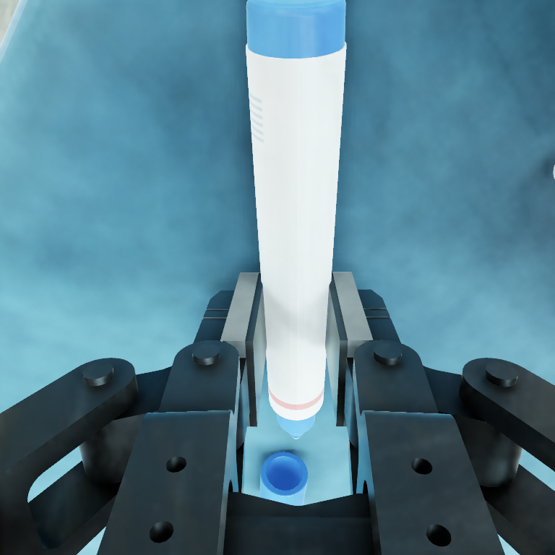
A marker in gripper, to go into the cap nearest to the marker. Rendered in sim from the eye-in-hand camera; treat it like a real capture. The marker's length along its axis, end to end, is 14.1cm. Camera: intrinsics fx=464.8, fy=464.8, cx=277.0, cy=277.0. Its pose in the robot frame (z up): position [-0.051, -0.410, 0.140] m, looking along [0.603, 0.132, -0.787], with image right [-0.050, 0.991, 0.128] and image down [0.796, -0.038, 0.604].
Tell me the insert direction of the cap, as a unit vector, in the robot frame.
[1.00, 0.00, 0.00]
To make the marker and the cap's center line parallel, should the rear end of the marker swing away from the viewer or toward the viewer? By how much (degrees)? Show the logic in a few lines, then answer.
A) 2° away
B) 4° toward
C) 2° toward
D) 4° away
If it were straight, the marker would be seen about 34° from end-on
It's seen about 30° from end-on
Its rear end leans 34 - 30 = 4° toward the viewer, so its leading end points away from the viewer
Final answer: D
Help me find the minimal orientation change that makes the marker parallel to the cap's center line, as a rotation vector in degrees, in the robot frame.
[0, -3, -5]
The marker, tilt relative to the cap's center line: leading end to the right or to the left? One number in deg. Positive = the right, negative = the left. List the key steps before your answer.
Leading end at x=296, y=437
50 mm back along its center line: x=296, y=348
If it were straight, that would be at x=308, y=339
The difference has a component of 11.1 px to the left
At about 3.36 px/mm, that's 11.1 / 3.36 = 3.3 mm
Its rear end leans asin(3.3 / 50) = 4° that way, so its leading end points to the right
Final answer: 4
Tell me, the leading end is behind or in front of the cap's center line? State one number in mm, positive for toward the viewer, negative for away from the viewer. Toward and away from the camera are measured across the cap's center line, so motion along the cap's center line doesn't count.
-0.4
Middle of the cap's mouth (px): x=284, y=472
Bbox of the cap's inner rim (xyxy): [267, 457, 302, 489]
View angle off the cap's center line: 30°
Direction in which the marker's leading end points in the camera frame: [0.03, 0.75, 0.66]
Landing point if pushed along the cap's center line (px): x=291, y=472
